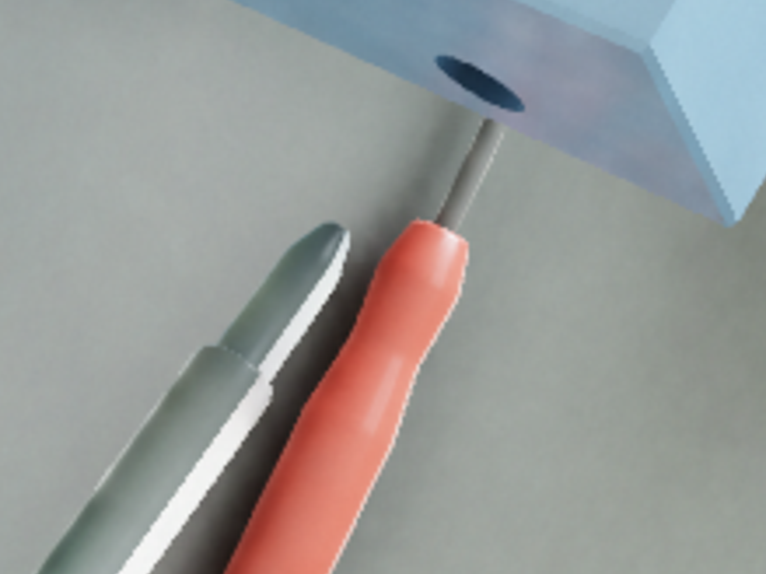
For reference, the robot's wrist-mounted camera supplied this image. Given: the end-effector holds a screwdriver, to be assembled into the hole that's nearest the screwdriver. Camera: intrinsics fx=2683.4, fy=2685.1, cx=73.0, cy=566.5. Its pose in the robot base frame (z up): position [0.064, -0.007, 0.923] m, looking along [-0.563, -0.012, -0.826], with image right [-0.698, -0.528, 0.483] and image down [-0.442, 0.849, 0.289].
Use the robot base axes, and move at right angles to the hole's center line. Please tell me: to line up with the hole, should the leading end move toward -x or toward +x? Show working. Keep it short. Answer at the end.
Move to the right ≈ 2.9 mm, along [-0.81, -0.01, 0.59]
Move further from the camera ≈ -6.5 mm, along [-0.59, -0.01, -0.81]
x: 2.9 × -0.81 + -6.5 × -0.59 = 1.5 mm
Final answer: +x
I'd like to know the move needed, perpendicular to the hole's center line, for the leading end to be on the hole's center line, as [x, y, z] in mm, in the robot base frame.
[1.5, 0.0, 7.0]
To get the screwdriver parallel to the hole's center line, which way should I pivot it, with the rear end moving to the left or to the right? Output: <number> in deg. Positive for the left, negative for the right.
-4
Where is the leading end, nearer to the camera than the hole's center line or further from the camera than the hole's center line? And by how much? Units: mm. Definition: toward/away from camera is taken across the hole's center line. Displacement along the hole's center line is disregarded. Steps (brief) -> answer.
Leading end at (338, 229), hole at (479, 83)
Gap along the axis ≈ 11.3 mm
Pushed straight in, it lands at (428, 80)
Its miss has a component of 23.8 px further from the camera
Scale that way ≈ 3.64 px/mm
Offset = 23.8 / 3.64 = 6.5 mm
Final answer: further, 6.5 mm
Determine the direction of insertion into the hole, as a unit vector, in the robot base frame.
[0.01, -1.00, 0.00]
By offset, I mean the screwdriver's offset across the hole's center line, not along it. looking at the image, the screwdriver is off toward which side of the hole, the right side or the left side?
the left side
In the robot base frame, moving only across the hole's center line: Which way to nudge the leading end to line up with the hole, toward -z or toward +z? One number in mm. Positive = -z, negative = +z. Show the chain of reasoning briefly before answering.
Move to the right ≈ 2.9 mm, along [-0.81, -0.01, 0.59]
Move further from the camera ≈ -6.5 mm, along [-0.59, -0.01, -0.81]
z: 2.9 × 0.59 + -6.5 × -0.81 = 7.0 mm
Final answer: -7.0
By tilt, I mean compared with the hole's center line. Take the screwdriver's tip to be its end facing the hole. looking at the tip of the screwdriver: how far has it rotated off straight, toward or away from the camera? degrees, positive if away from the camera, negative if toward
+18°
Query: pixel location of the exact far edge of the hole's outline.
(473, 93)
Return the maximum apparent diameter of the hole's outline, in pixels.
103 px
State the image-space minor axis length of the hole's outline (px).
24 px
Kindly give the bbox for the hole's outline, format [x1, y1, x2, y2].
[434, 55, 525, 111]
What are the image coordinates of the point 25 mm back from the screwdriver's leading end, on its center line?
(125, 521)
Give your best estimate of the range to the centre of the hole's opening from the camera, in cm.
17.3 cm
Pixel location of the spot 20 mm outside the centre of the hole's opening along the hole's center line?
(314, 356)
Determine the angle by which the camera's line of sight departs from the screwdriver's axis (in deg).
63°
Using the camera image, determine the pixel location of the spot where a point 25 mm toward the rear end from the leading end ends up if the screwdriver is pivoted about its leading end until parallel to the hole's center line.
(139, 557)
